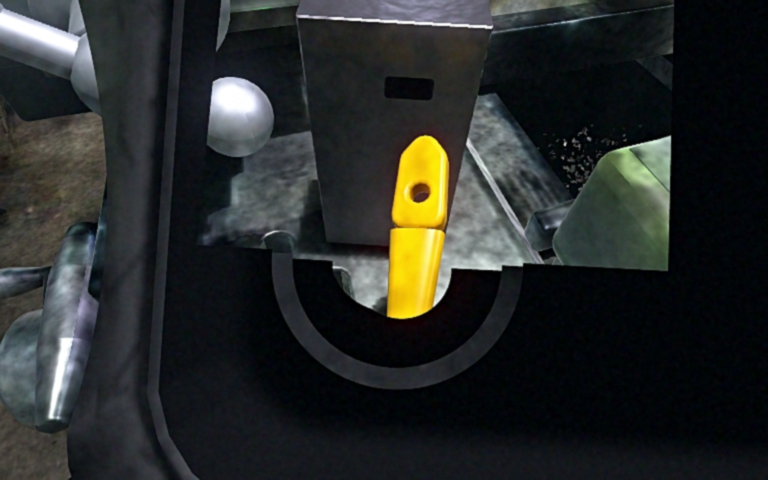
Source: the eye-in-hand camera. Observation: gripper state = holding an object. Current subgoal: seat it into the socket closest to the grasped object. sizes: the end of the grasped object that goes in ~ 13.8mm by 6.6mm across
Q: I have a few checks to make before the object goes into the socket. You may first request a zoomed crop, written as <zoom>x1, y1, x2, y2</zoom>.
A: <zoom>300, 20, 650, 370</zoom>
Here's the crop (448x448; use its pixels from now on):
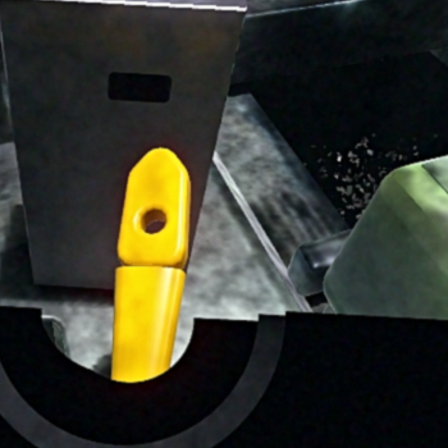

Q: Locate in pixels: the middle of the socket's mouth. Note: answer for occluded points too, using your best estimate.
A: (139, 87)

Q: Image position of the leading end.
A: (162, 153)

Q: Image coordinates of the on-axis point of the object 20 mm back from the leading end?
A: (153, 239)

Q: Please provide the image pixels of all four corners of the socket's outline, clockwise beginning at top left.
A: (108, 71), (172, 75), (168, 103), (107, 99)

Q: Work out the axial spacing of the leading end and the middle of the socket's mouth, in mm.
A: 19

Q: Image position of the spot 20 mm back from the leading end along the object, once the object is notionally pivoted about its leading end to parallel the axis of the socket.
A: (162, 222)

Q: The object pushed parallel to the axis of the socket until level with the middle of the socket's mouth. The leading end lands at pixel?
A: (162, 101)

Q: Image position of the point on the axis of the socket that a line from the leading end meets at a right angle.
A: (137, 140)

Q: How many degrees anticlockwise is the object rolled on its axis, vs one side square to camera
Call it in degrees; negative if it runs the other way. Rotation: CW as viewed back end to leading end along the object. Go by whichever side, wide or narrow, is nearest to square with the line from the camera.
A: +12.7

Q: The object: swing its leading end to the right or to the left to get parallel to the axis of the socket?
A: left

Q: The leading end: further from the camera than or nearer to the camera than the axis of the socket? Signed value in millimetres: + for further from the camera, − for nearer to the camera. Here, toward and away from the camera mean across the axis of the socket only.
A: +4

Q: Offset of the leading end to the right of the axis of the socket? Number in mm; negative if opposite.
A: +5

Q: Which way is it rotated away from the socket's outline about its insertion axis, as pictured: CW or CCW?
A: CCW

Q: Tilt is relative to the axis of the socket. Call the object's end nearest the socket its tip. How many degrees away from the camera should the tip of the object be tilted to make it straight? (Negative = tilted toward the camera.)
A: 18.6°
